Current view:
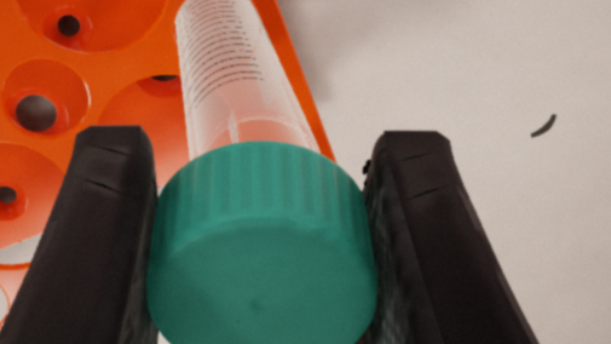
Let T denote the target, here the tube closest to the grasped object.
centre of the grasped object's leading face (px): (260, 226)
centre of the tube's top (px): (257, 172)
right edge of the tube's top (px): (322, 155)
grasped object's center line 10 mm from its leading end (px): (262, 300)
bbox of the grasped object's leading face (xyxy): [153, 138, 368, 301]
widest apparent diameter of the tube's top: 132 px
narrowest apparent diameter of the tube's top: 117 px
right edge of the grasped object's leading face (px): (368, 209)
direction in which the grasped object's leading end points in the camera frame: [0.01, -0.59, 0.81]
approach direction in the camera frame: [-0.09, -0.41, 0.91]
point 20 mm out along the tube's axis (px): (279, 256)

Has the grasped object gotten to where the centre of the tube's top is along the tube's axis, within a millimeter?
no
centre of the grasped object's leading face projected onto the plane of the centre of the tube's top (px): (239, 138)
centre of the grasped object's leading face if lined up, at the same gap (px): (282, 265)
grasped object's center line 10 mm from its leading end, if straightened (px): (274, 282)

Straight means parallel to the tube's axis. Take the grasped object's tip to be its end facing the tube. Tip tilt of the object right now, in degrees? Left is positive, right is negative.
-8.3°

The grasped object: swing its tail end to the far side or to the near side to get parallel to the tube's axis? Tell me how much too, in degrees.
10.2° to the near side

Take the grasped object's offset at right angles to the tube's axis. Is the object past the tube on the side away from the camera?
No

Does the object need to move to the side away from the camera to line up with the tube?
Yes

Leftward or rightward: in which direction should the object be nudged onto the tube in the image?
Rightward

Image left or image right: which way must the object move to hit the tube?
Image right
